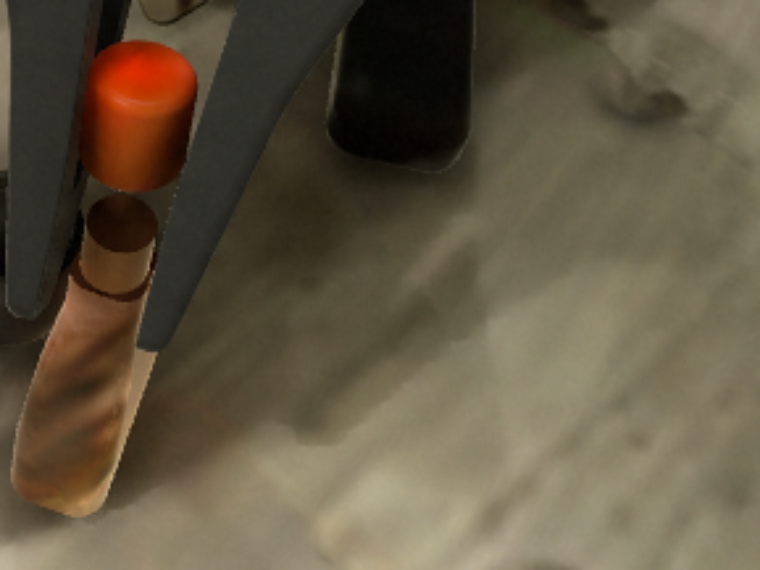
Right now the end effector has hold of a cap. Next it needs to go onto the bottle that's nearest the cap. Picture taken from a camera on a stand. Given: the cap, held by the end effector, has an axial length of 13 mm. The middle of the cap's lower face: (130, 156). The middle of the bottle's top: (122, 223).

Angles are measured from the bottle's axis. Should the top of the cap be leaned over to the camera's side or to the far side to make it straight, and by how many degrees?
To the camera's side, 4 degrees.
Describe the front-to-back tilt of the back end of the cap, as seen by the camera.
Leaning away from the camera
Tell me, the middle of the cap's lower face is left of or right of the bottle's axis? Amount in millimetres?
left, 0.4 mm
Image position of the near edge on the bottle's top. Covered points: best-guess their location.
(116, 252)
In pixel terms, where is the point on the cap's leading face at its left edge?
(77, 147)
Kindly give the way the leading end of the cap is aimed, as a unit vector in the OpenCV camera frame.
[-0.15, 0.72, 0.68]
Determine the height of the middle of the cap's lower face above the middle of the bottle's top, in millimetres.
16.1 mm
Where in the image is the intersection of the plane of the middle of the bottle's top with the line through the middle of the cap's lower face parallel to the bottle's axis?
(116, 237)
